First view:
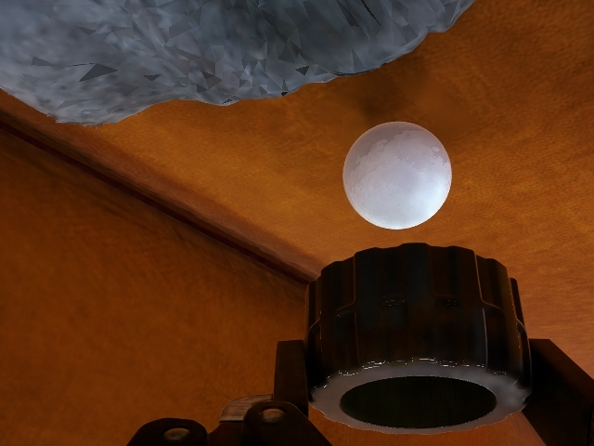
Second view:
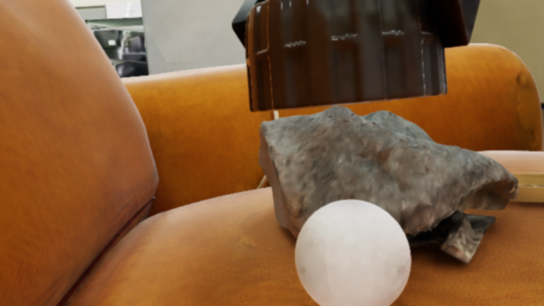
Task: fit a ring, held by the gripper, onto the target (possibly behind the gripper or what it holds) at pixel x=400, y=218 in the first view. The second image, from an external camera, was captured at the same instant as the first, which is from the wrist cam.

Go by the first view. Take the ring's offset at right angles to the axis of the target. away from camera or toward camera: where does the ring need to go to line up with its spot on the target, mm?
away from camera, 2.6 mm
